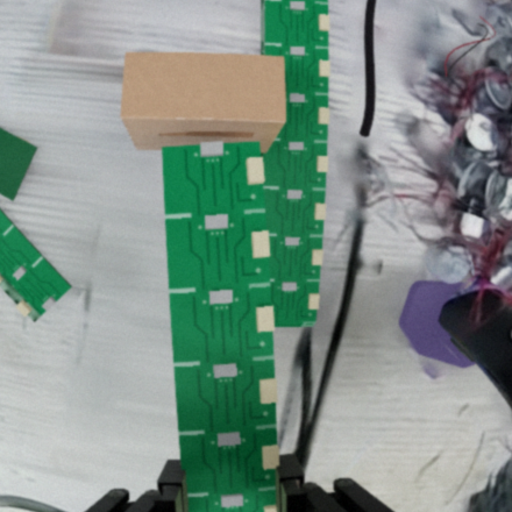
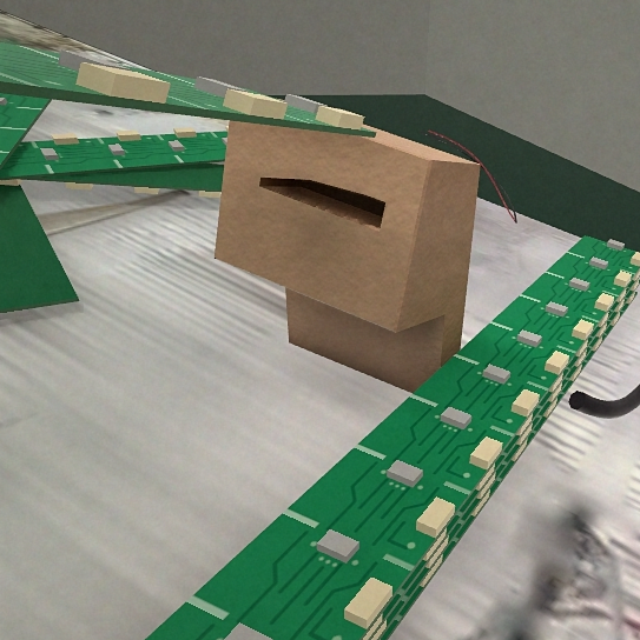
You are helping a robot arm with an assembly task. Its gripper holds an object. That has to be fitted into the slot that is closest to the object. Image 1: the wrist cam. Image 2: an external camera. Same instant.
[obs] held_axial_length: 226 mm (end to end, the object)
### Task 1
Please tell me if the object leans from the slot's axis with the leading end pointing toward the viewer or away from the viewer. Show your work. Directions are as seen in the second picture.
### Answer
If it were straight, the object would be seen about 40° from end-on
It's seen about 35° from end-on
Its back end leans 40 - 35 = 5° toward the viewer, so its leading end points away from the viewer
Answer: away
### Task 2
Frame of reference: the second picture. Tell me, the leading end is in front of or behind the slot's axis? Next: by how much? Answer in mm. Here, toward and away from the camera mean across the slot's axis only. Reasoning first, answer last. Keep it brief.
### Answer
The second picture: leading end at (311, 108), slot at (320, 194)
The first picture: leading end at (210, 143), slot at (205, 133)
Let g be the gap along the axis, d the offset away from the second picture's camera, and s the offset downward in the second picture
s ≈ -18.2 mm
In the second picture it looks 0.0 mm out along the axis: 0.63 g + 0.77 d + 0.07 s = 0.0
In the first picture it looks 2.9 mm out along the axis: 0.96 g + 0.06 d + 0.28 s = 2.9
Solving: g = 8.7 mm, d = -5.4 mm
Answer: in front, 5.4 mm
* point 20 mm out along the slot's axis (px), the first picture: (204, 189)
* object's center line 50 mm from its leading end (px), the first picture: (221, 306)
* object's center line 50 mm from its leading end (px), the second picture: (75, 66)
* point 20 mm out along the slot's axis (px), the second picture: (252, 194)
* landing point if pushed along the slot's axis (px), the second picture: (338, 113)
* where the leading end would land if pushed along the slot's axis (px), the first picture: (211, 116)
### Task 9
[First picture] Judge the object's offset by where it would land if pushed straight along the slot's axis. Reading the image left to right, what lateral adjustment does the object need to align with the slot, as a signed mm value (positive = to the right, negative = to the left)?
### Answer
-1.7 mm
